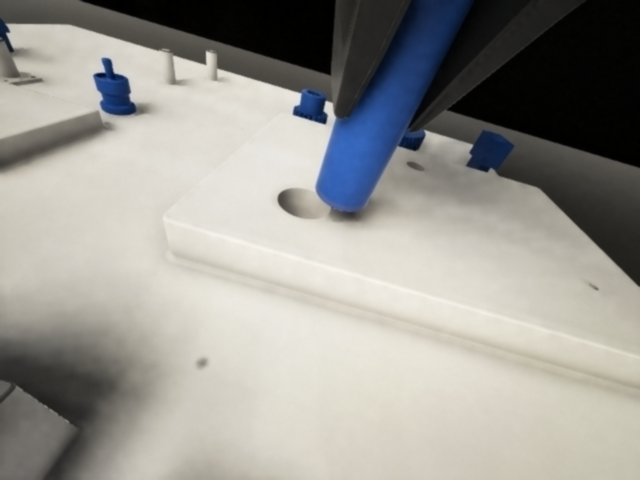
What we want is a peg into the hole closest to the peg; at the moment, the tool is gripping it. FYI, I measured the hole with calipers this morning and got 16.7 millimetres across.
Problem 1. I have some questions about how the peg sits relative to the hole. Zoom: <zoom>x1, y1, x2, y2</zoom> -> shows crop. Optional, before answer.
<zoom>190, 0, 550, 360</zoom>
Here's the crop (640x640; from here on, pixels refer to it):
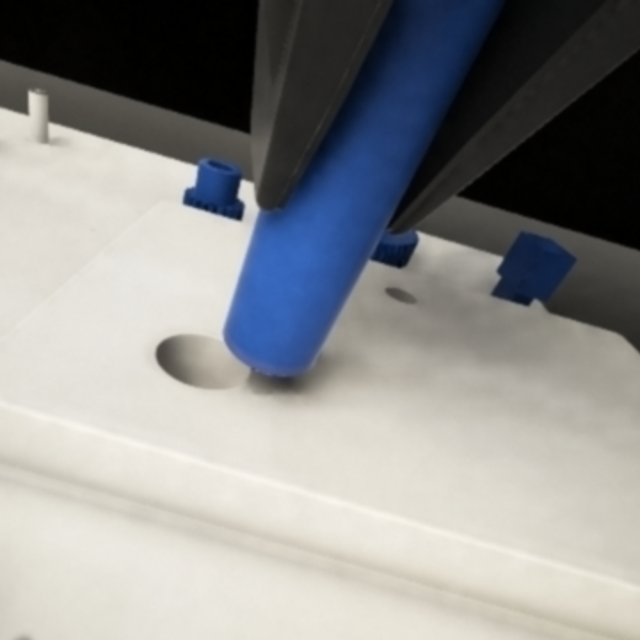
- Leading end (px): (269, 344)
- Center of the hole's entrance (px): (204, 359)
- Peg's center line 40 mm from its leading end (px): (395, 35)
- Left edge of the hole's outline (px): (157, 346)
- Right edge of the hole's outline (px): (250, 371)
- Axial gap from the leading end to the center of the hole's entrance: 8 mm
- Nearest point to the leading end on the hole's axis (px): (212, 320)
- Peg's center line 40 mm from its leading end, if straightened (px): (372, 26)
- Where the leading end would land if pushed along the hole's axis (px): (256, 382)
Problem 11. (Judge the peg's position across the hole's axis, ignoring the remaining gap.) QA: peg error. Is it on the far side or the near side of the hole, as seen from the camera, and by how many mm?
Near side, 3 mm
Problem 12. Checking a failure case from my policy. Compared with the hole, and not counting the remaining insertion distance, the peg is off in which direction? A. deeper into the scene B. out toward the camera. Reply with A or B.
B
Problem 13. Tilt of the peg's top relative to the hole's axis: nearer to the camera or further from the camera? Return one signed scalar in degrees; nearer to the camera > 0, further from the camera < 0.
7
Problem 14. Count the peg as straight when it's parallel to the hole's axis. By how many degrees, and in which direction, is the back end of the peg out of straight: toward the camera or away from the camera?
7°, toward the camera
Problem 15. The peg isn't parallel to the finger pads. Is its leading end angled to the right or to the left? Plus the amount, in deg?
0°
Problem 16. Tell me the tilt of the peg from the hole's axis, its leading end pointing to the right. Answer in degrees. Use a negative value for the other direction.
-3
